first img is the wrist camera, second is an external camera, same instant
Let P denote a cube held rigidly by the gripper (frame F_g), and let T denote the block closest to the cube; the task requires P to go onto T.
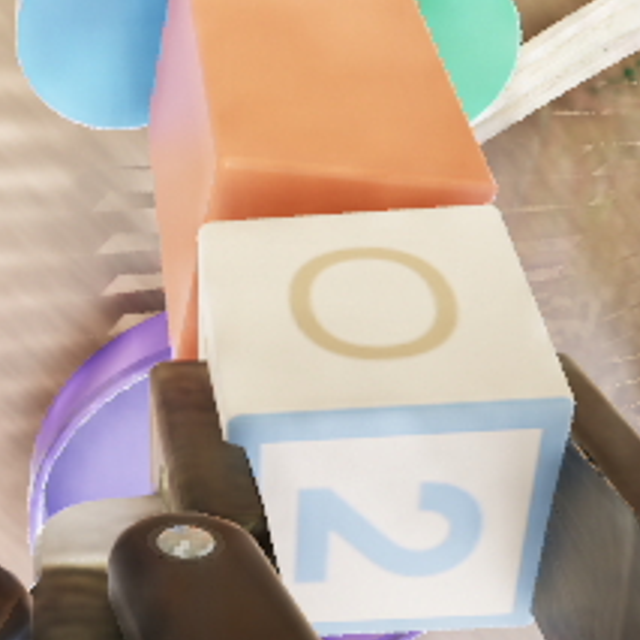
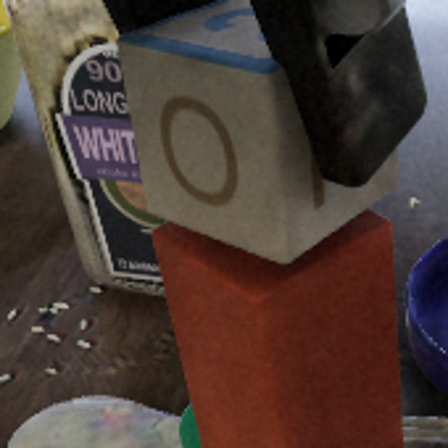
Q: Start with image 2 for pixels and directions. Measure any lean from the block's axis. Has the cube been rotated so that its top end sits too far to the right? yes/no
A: yes
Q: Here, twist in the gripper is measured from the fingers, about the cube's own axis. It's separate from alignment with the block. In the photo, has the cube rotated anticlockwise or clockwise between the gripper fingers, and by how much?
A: It has rotated 3° anticlockwise between the fingers.
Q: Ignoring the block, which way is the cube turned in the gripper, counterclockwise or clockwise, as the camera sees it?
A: It's turned counterclockwise in the gripper.
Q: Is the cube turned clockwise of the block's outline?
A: No.
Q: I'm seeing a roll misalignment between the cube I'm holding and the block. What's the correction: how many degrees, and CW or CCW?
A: 11° CW
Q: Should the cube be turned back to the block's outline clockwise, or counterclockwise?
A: clockwise
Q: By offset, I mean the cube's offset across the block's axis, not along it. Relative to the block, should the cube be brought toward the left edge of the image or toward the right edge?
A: It should be brought toward the left edge.
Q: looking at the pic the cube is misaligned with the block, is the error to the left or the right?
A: to the right
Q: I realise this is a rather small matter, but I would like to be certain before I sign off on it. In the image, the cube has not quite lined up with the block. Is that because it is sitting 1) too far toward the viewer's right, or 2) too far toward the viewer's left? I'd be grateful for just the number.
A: 1
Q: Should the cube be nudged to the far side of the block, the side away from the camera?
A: No
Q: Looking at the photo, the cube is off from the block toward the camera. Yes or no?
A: No
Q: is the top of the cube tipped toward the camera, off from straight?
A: no
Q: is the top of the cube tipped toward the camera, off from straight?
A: no
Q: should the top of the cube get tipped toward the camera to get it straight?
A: yes
